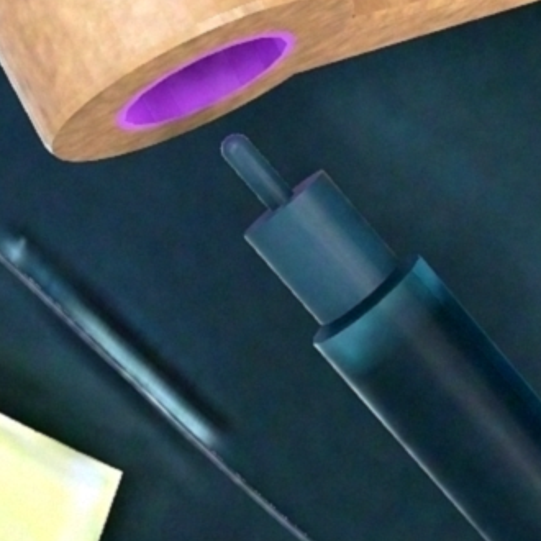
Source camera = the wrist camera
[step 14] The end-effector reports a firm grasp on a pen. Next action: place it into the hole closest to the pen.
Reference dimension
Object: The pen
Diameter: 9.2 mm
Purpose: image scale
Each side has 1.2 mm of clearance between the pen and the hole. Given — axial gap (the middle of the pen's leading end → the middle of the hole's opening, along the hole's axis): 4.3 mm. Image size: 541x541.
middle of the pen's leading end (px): (226, 137)
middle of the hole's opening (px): (207, 81)
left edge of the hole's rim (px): (125, 121)
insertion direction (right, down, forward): [-0.48, -0.88, 0.02]
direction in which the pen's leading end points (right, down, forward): [-0.61, -0.75, -0.26]
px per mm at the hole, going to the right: 15.3
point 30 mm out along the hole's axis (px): (422, 481)
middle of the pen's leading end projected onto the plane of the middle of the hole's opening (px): (195, 79)
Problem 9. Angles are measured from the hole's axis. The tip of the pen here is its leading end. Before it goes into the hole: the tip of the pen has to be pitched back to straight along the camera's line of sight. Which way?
Away from the lens
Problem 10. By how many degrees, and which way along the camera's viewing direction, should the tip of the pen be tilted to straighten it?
14° away from the camera
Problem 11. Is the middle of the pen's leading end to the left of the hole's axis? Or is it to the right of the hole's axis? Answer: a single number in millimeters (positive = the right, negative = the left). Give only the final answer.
-0.6
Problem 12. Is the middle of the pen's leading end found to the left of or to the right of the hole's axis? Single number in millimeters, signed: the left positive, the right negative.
+0.6
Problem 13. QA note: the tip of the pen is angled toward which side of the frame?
Left
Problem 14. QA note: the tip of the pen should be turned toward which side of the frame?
Right
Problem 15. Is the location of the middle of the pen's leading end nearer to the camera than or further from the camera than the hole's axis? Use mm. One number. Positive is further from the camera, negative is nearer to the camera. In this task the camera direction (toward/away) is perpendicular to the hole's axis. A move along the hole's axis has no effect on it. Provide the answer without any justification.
-2.0
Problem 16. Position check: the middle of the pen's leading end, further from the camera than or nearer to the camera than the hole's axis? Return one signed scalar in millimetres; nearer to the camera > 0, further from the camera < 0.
+2.0
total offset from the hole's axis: 2.0 mm
